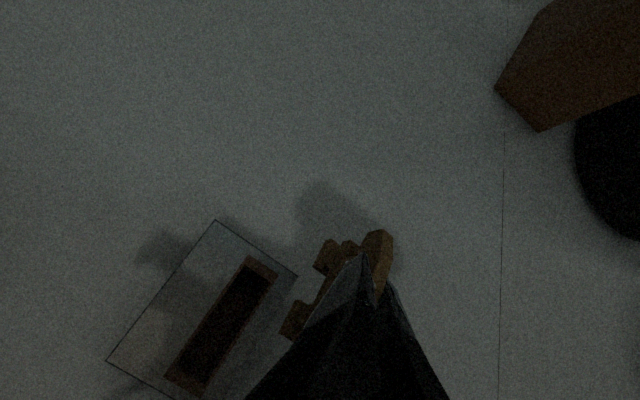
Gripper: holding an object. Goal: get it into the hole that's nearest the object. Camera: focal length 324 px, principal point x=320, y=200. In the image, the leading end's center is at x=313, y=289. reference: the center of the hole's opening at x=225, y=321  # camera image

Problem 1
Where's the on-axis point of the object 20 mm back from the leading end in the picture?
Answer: x=337, y=288

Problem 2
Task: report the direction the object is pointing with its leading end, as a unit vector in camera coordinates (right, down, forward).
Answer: [-0.50, 0.23, 0.83]

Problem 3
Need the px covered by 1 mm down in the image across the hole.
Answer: 2.3

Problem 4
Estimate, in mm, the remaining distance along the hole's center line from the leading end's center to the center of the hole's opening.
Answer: Hard to tell when looking along the axis: probably 12 to 29 mm. A look from the side would help.

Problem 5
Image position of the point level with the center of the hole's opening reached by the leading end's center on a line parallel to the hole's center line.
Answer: x=301, y=286

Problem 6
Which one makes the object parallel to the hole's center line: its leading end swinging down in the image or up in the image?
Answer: Up

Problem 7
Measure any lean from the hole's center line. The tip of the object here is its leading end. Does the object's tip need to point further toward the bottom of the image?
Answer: No

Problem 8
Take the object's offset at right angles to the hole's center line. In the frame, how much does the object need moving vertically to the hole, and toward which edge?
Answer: 14.6 mm, toward the bottom edge

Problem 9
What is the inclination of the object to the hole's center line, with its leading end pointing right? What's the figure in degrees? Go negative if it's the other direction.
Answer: -10.1

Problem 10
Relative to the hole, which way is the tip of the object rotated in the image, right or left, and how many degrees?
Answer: Left, 10.1 degrees

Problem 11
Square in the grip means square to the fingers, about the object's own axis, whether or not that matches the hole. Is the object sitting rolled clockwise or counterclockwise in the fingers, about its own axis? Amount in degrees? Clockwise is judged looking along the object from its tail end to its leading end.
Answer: 1.2° clockwise

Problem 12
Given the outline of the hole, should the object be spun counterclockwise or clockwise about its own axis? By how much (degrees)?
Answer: 1.3° clockwise
